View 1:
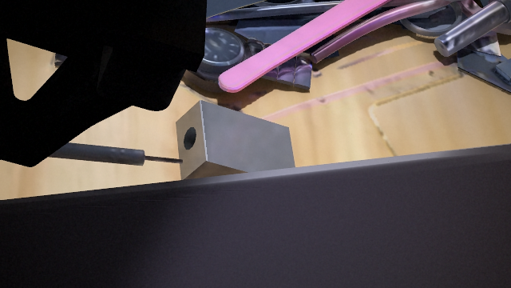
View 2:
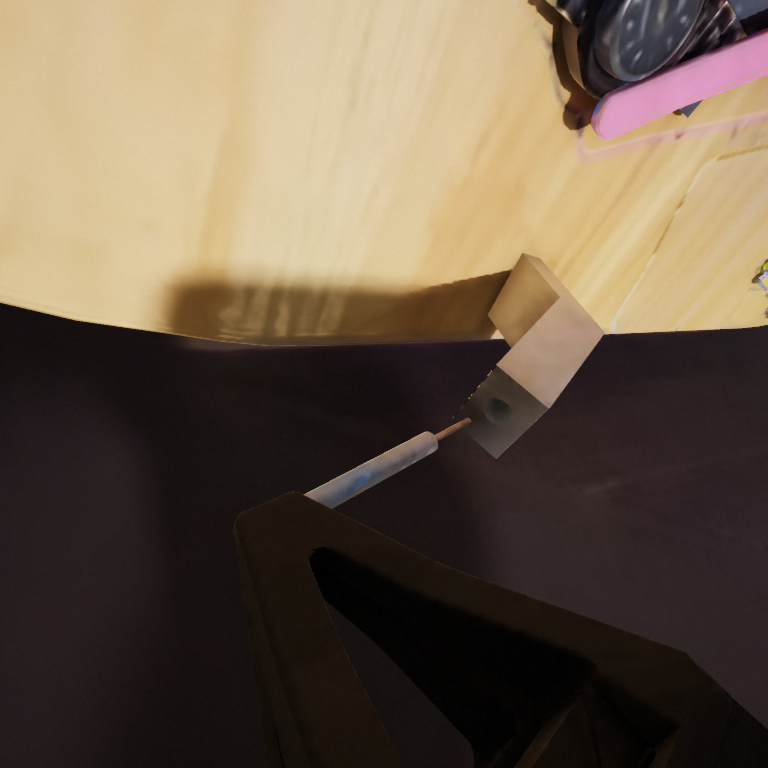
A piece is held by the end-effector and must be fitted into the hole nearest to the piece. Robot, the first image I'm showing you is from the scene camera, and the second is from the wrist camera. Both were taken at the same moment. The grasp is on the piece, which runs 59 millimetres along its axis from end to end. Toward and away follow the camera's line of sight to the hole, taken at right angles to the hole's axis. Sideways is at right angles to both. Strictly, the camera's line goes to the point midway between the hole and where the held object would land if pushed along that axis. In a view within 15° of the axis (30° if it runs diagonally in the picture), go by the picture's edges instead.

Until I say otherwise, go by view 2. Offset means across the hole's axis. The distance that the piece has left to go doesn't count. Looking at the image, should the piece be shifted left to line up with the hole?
No
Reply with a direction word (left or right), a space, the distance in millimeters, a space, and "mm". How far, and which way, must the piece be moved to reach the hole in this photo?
right 4.1 mm
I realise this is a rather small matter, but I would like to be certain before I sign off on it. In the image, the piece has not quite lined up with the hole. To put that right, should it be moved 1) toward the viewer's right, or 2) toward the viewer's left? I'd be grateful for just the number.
1
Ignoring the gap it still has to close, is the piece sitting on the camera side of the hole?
No
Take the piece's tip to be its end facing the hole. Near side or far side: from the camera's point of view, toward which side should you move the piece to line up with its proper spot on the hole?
Near side
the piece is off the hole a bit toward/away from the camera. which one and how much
away, 7.7 mm
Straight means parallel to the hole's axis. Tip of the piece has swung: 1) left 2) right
2
